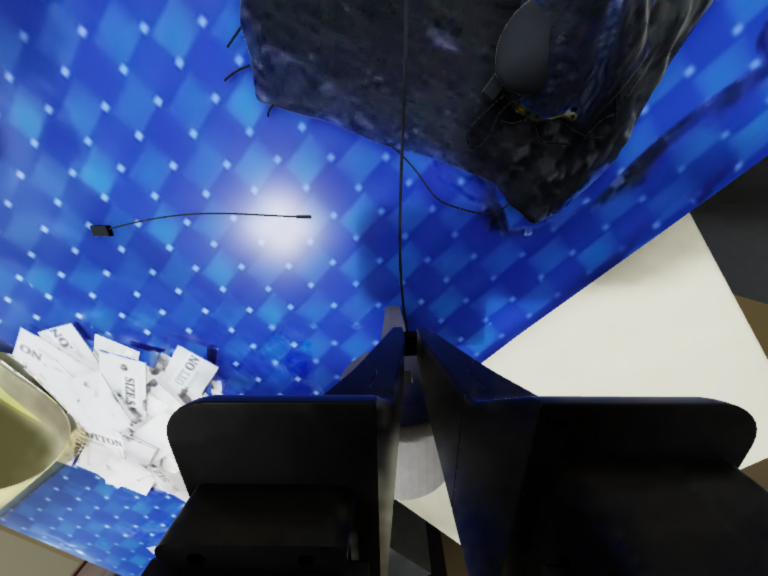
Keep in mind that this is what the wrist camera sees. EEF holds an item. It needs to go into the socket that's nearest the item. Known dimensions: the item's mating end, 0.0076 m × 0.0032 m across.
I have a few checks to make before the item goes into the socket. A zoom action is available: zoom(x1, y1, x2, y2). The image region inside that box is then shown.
zoom(340, 290, 460, 410)
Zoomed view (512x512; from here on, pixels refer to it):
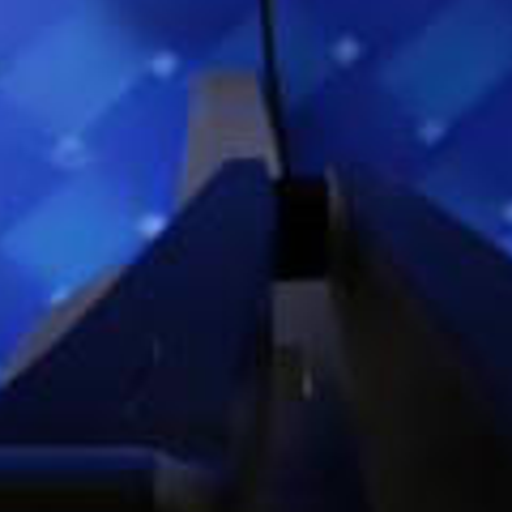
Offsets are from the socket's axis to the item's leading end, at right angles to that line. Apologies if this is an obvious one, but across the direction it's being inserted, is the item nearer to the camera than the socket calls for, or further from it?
further
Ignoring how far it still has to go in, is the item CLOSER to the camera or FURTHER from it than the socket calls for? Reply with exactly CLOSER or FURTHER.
FURTHER
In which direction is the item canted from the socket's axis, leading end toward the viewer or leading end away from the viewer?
Away
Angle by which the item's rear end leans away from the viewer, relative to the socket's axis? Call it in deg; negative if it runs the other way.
-8
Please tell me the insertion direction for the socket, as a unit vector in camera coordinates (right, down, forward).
[0.07, 0.94, 0.34]
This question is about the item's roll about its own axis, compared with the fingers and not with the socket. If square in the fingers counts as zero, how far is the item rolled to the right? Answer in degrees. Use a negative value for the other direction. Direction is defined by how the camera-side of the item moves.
3
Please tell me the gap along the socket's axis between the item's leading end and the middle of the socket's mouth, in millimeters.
11
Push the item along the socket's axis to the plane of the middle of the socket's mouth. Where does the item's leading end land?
x=298, y=359
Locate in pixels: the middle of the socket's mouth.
x=245, y=373
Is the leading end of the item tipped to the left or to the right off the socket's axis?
Left
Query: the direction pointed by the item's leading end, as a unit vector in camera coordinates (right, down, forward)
[0.02, 0.88, 0.48]
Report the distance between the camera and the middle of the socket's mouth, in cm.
11.8 cm
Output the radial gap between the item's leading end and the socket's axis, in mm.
6
